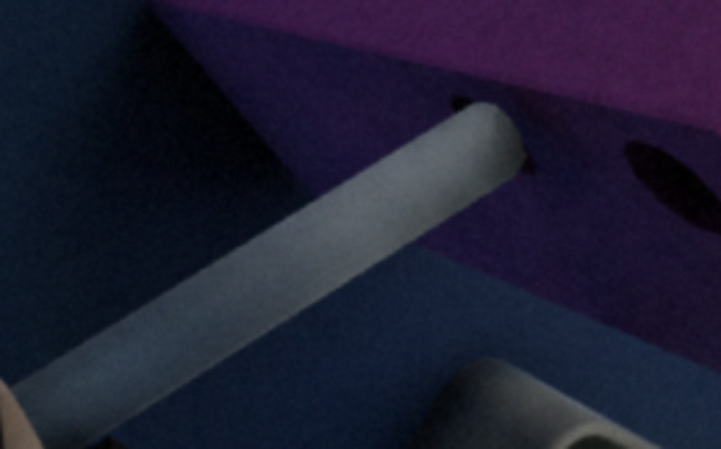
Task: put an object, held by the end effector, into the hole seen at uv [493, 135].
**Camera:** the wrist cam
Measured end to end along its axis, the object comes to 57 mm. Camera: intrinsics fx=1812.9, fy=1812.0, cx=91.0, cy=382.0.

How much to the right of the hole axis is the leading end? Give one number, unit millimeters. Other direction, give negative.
0.5

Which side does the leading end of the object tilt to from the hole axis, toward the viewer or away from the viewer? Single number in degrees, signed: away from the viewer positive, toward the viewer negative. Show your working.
If it were straight, the object would be seen about 74° from end-on
It's seen about 65° from end-on
Its rear end leans 74 - 65 = 9° toward the viewer, so its leading end points away from the viewer
Final answer: 9

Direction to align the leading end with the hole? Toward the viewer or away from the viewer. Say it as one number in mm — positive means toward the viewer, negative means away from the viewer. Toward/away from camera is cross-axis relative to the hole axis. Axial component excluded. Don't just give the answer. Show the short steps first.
Leading end at (505, 133), hole at (493, 135)
Gap along the axis ≈ 1.8 mm
Pushed straight in, it lands at (523, 115)
Its miss has a component of 35.4 px toward the viewer
Scale that way ≈ 3.89 px/mm
Offset = 35.4 / 3.89 = 9.1 mm
Final answer: -9.1

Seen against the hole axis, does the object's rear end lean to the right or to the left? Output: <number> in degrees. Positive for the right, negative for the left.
-14

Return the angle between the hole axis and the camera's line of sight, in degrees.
74

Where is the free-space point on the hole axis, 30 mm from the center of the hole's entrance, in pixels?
(219, 413)

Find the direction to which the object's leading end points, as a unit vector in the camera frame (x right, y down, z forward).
[0.85, -0.51, 0.17]

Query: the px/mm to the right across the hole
13.0

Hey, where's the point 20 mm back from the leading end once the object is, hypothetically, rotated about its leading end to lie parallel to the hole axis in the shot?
(310, 330)
